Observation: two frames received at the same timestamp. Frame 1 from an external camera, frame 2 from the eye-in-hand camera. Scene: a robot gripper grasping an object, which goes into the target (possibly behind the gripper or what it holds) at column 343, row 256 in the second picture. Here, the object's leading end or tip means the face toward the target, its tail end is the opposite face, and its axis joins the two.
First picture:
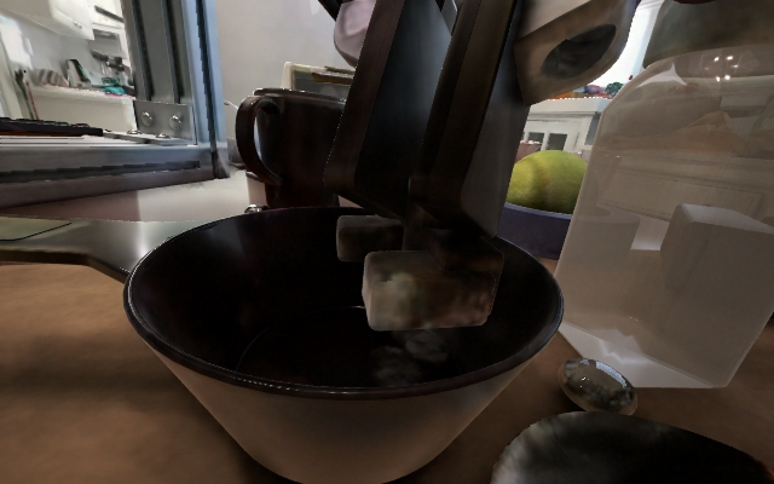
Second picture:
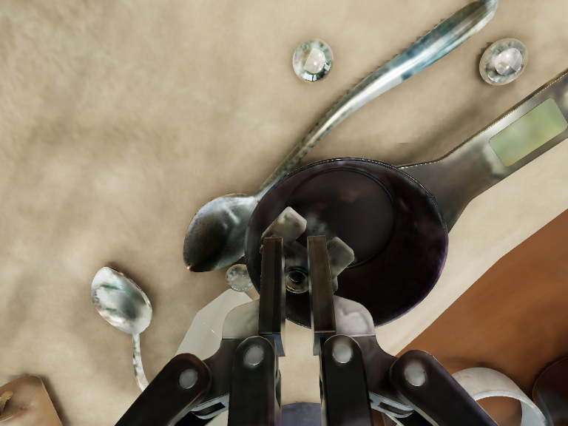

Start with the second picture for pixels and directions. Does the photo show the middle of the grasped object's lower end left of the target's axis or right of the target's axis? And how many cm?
left, 1.50 cm

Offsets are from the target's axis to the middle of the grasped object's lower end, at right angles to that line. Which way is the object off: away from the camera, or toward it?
toward

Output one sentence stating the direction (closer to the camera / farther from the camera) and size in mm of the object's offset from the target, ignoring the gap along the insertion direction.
The object is 6.3 mm closer to the camera.
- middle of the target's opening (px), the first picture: [359, 249]
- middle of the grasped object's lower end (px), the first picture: [398, 273]
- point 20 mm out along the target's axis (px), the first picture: [364, 167]
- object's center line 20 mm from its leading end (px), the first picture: [409, 177]
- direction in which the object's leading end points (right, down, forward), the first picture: [-0.10, 0.93, 0.34]
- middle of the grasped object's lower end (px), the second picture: [309, 245]
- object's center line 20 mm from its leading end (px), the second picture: [307, 270]
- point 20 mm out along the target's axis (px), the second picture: [346, 282]
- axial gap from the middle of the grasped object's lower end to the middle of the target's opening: 0.06 cm
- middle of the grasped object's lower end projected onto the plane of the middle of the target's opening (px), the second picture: [309, 245]
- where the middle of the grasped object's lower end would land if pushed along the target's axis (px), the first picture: [397, 276]
